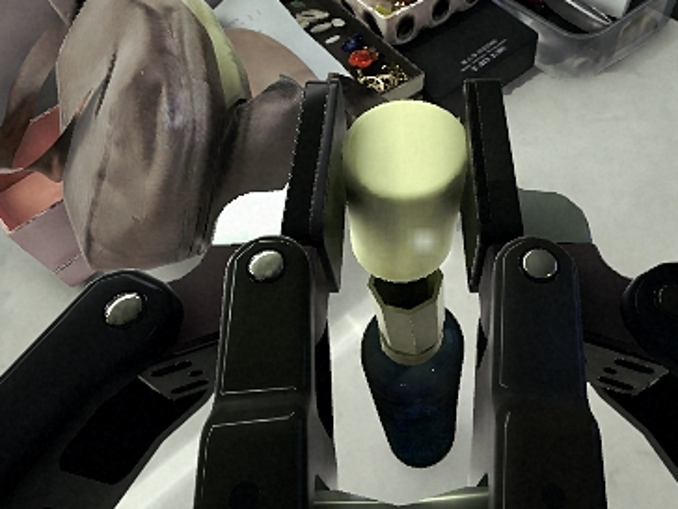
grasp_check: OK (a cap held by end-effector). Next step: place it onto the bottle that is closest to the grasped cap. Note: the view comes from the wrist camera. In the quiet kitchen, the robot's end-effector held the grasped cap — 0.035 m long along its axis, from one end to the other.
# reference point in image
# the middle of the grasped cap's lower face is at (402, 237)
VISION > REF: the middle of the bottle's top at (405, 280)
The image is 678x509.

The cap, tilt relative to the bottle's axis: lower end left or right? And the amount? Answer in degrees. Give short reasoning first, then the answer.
Lower end at (402, 237)
30 mm back along its center line: (402, 162)
If it were straight, that would be at (391, 158)
The difference has a component of 10.3 px right
At about 5.08 px/mm, that's 10.3 / 5.08 = 2.0 mm
Its top leans asin(2.0 / 30) = 4° that way, so its lower end points left
Answer: Left, 4°
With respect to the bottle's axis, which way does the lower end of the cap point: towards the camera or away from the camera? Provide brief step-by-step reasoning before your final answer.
If it were straight, the cap would be seen about 32° from end-on
It's seen about 30° from end-on
Its top leans 32 - 30 = 2° towards the camera, so its lower end points away from the camera
Answer: Away
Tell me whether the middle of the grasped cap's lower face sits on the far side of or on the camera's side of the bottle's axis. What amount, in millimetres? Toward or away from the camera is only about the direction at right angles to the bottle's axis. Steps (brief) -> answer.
Lower end at (402, 237), bottle at (405, 280)
Gap along the axis ≈ 17.8 mm
Pushed straight on, it lands at (407, 271)
Its miss has a component of 8.2 px away from the camera
Scale that way ≈ 3.27 px/mm
Offset = 8.2 / 3.27 = 2.5 mm
Answer: Far side, 2.5 mm
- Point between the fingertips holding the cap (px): (404, 113)
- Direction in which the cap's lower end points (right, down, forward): [-0.02, 0.52, 0.85]
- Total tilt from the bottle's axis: 5°
